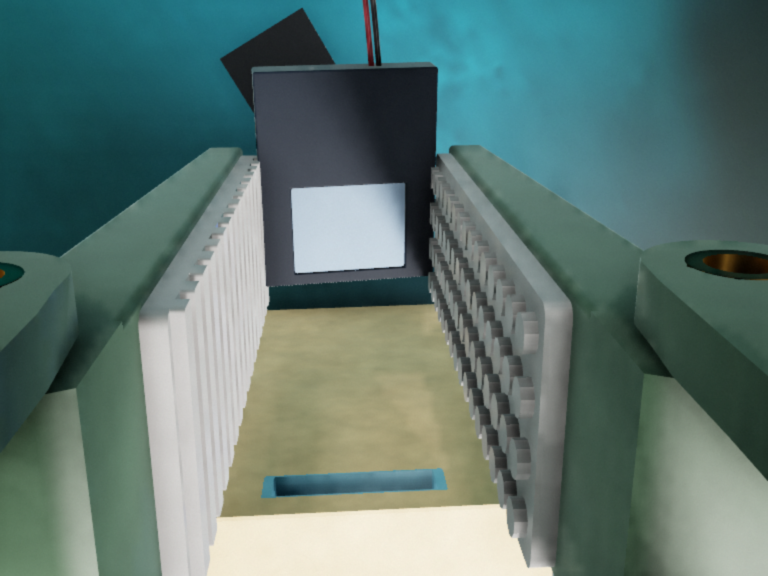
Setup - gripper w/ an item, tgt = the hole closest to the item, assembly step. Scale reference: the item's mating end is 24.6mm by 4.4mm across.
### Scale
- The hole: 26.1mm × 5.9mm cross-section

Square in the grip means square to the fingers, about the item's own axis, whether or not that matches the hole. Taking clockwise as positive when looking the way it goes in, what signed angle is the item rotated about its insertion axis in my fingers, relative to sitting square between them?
-6.5°

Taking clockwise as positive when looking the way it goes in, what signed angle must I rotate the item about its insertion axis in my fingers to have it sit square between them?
6.5°

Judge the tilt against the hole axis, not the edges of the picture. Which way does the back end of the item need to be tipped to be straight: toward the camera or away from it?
The back end needs to be tipped away from the camera.

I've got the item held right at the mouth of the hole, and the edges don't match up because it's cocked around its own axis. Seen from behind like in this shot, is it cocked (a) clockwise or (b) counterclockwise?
b
